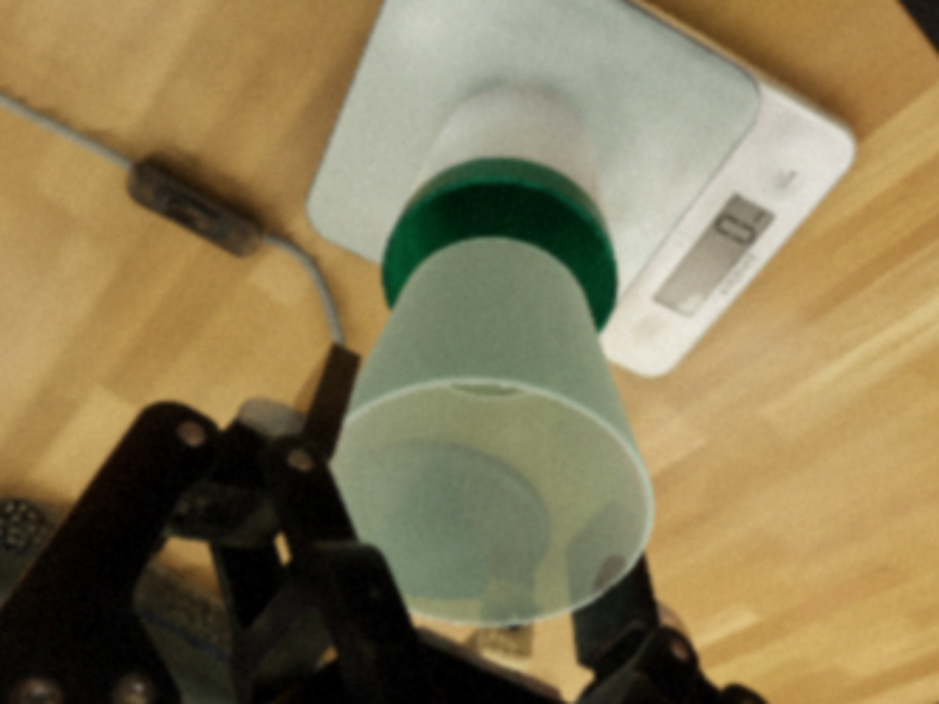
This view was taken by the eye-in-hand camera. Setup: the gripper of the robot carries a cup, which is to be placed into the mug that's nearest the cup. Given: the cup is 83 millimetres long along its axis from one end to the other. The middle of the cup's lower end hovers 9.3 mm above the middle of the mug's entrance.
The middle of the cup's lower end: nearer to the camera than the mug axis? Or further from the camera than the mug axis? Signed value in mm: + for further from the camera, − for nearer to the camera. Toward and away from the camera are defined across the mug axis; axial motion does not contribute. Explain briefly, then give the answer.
Leading end at (493, 321), mug at (498, 288)
Gap along the axis ≈ 9.3 mm
Pushed straight in, it lands at (495, 305)
Its miss has a component of 17.3 px further from the camera
Scale that way ≈ 2.66 px/mm
Offset = 17.3 / 2.66 = 6.5 mm
Answer: 6.5
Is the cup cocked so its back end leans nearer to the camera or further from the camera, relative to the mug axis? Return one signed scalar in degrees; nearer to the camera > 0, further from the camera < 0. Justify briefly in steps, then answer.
If it were straight, the cup would be seen about 35° from end-on
It's seen about 32° from end-on
Its back end leans 35 - 32 = 3° nearer to the camera, so its leading end points further from the camera
Answer: 3
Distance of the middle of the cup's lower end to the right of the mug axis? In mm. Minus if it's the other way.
-0.2
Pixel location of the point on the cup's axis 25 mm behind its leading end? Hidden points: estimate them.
(489, 368)
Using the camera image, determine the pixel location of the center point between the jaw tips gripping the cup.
(474, 435)
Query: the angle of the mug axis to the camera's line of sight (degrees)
32°
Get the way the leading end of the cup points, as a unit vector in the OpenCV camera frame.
[0.06, -0.56, 0.83]
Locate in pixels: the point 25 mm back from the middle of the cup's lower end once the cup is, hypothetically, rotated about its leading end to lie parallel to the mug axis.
(486, 371)
